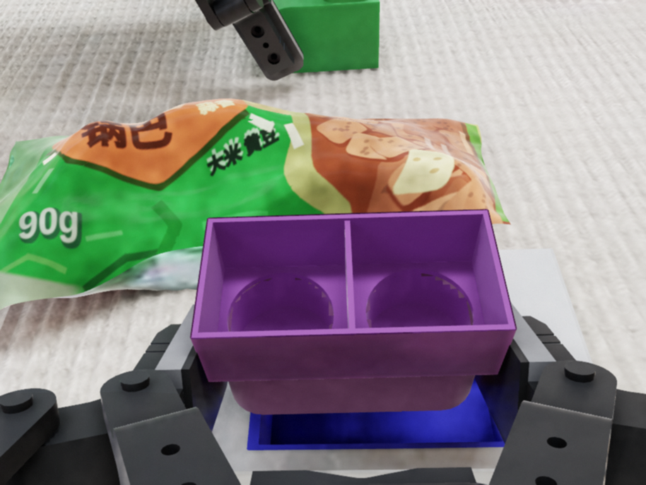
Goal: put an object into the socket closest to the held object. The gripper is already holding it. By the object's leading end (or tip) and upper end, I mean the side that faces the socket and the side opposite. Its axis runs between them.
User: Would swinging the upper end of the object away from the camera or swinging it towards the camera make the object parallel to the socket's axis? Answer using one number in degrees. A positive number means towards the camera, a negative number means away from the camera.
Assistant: -5.5
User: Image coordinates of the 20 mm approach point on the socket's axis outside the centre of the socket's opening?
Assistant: (384, 341)
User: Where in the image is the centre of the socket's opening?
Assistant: (382, 385)
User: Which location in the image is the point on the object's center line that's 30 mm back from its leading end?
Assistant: (349, 294)
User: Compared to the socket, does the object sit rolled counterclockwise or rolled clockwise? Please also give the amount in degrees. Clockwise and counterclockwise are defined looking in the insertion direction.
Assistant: Counterclockwise, 0.9 degrees
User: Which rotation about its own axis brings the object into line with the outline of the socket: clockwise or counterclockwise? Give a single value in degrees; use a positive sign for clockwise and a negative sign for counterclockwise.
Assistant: 0.9
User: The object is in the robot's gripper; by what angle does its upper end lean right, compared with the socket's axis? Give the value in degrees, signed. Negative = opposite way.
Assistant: 0.9
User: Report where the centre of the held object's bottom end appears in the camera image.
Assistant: (349, 360)
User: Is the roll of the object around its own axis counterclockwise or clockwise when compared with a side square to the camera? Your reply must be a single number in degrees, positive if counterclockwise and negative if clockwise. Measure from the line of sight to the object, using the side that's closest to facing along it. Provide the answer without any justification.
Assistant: 2.0
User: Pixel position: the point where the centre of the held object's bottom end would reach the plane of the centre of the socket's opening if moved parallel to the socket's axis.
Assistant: (350, 385)
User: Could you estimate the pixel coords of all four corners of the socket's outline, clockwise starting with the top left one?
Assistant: (267, 338), (492, 333), (516, 441), (258, 444)
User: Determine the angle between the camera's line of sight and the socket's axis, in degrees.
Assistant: 31.8 degrees
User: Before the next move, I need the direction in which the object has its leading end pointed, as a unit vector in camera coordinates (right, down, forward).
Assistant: [0.04, 0.63, 0.77]
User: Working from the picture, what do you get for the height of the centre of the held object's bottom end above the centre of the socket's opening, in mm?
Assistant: 11.5 mm
